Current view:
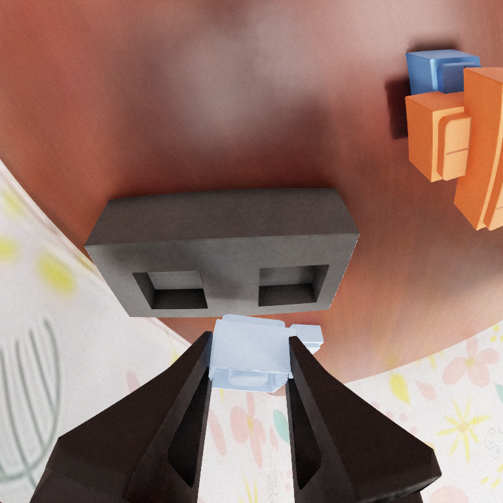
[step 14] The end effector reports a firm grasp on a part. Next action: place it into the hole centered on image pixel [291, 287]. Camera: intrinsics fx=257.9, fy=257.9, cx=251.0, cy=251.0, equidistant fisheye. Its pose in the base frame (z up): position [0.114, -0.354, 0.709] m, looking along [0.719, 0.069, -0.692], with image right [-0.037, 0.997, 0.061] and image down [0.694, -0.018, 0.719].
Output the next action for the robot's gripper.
Swing the part's back end 4.3° to the right, pivoting on its leading end. Twist it 12.9° anticlockwise, as seen from its back end. Shift the part 22.8 mm to the right and 6.2 mm further from the camera. Then slide it straight in.

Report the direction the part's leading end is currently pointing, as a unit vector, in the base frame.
[0.02, 0.08, -1.00]

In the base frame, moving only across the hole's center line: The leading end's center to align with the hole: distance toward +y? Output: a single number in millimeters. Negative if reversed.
23.5

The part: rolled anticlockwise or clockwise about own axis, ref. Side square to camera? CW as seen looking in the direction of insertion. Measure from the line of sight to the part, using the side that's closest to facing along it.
clockwise

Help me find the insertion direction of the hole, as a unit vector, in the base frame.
[0.00, 0.00, -1.00]

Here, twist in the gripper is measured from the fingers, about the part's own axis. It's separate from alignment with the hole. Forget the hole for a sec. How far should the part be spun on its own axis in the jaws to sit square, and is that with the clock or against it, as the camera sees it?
12.9 degrees against the clock

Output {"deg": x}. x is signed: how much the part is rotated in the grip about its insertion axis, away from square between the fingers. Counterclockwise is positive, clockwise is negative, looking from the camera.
{"deg": -12.9}
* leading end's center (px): [249, 330]
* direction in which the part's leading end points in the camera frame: [0.02, -0.71, 0.71]
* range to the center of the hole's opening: 13.5 cm
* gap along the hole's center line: 25.0 mm
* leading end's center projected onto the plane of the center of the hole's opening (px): [246, 286]
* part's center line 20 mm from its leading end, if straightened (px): [251, 373]
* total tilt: 4.6°
